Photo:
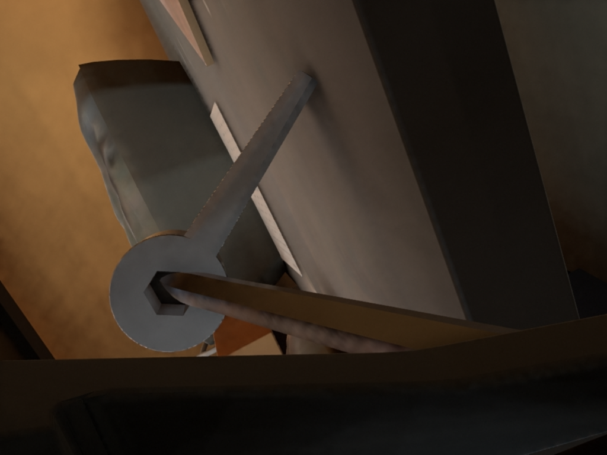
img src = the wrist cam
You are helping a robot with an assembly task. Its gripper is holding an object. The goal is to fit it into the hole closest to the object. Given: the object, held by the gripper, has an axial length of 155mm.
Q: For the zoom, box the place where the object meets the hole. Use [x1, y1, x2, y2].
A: [80, 210, 240, 370]
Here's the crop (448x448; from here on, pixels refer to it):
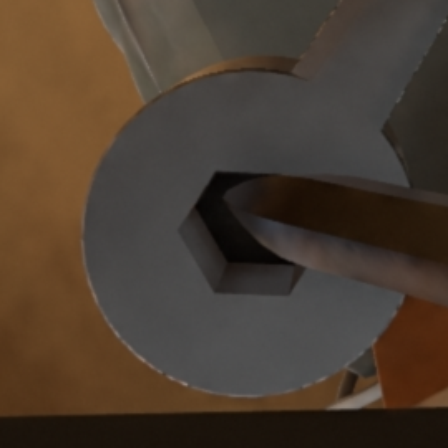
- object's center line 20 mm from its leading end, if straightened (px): (215, 226)
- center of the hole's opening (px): (252, 233)

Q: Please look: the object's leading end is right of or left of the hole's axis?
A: left

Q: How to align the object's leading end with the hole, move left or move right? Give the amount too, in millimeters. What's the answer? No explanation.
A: 1.3 mm right

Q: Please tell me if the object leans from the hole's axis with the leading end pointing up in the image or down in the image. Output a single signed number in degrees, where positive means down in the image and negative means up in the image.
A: 1

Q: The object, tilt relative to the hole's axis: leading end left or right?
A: left

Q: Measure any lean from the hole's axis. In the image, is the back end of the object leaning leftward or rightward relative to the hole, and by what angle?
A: Rightward, 24°
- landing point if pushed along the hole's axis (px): (238, 183)

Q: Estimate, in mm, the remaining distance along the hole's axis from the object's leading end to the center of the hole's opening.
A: Can't tell exactly when looking along the axis: about 7 to 27 mm. A look from the side would settle it.
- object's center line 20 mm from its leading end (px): (314, 217)
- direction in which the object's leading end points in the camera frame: [-0.53, -0.01, 0.84]

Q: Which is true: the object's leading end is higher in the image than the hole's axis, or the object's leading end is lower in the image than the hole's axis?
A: higher

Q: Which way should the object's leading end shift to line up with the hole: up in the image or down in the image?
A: down
